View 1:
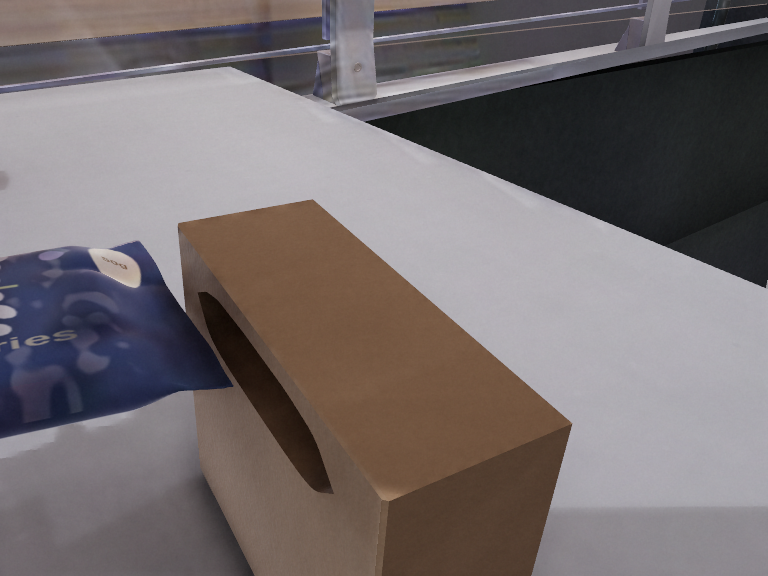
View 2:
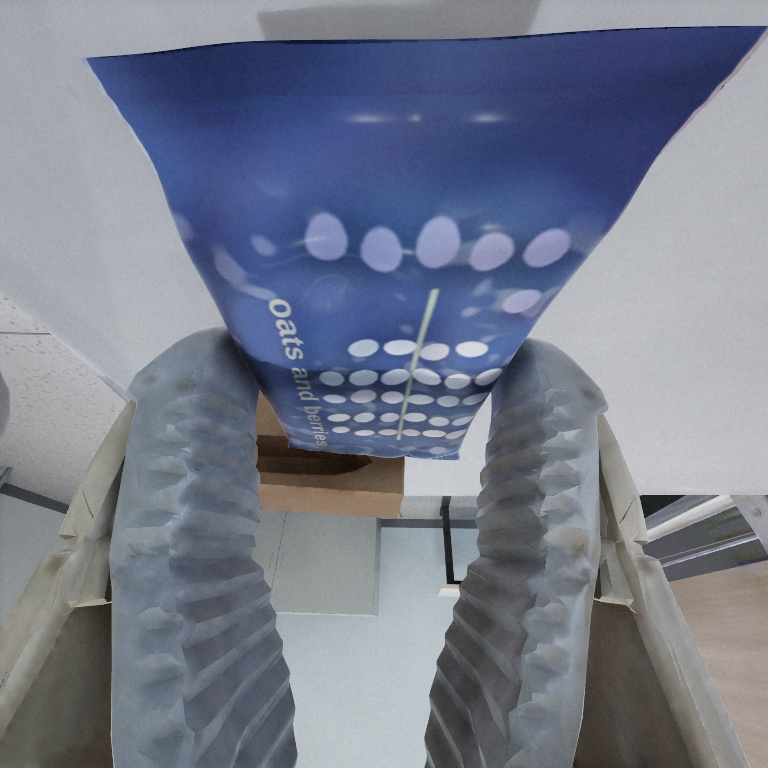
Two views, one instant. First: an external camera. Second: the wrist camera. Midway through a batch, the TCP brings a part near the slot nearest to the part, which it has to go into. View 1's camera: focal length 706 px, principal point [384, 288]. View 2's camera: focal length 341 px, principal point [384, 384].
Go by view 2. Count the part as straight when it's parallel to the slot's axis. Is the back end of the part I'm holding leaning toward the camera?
Yes.
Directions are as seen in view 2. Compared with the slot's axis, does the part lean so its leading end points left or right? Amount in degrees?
right, 1.7°
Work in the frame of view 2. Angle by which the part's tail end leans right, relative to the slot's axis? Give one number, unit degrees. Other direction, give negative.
-1.7
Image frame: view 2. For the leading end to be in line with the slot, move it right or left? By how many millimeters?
left, 33.0 mm
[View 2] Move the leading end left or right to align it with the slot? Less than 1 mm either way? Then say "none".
left
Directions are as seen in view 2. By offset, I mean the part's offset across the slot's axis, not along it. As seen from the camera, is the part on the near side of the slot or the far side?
near
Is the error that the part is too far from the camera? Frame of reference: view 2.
No
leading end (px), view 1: [182, 302]
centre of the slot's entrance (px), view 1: [254, 378]
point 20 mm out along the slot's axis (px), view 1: [152, 408]
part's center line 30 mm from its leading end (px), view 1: [39, 325]
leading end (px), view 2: [373, 454]
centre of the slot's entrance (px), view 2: [287, 454]
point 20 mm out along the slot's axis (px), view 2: [277, 431]
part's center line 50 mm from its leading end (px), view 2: [377, 392]
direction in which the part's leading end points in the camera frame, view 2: [-0.04, 0.51, 0.86]
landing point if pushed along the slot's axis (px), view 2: [373, 458]
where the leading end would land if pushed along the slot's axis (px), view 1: [197, 299]
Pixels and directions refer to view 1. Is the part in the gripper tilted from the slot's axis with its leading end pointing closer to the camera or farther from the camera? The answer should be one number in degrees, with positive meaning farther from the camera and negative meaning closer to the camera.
+3.0
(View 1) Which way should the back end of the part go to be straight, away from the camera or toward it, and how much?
Away from the camera, 3.0 degrees.
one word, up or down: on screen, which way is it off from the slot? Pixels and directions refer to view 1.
up
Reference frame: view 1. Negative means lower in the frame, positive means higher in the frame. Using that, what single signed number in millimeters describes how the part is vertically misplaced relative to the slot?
+19.4 mm
